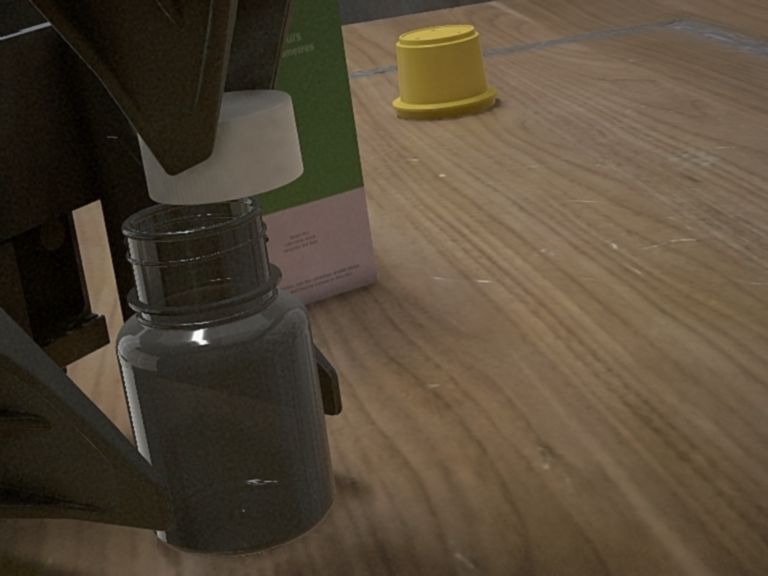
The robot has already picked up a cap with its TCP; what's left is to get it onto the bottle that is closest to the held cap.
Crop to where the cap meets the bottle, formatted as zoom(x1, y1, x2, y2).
zoom(100, 60, 430, 390)
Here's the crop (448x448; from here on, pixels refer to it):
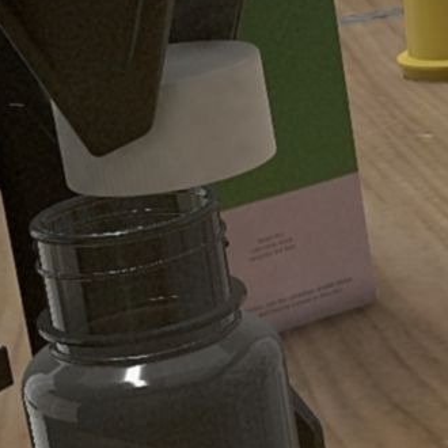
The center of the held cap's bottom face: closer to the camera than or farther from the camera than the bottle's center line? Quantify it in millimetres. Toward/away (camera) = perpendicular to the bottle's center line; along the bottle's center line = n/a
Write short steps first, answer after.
Bottom at (172, 166), bottle at (124, 207)
Gap along the axis ≈ 3.2 mm
Pushed straight on, it lands at (175, 183)
Its miss has a component of 15.0 px farther from the camera
Scale that way ≈ 1.37 px/mm
Offset = 15.0 / 1.37 = 10.9 mm
Answer: 10.9 mm farther
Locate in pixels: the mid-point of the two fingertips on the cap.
(169, 107)
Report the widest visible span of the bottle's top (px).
195
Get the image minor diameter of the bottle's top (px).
47
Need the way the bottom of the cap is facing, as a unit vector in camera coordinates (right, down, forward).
[0.15, 0.94, 0.30]
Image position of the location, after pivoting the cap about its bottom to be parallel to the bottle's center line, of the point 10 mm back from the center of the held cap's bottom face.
(162, 111)
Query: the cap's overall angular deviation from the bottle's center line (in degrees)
1
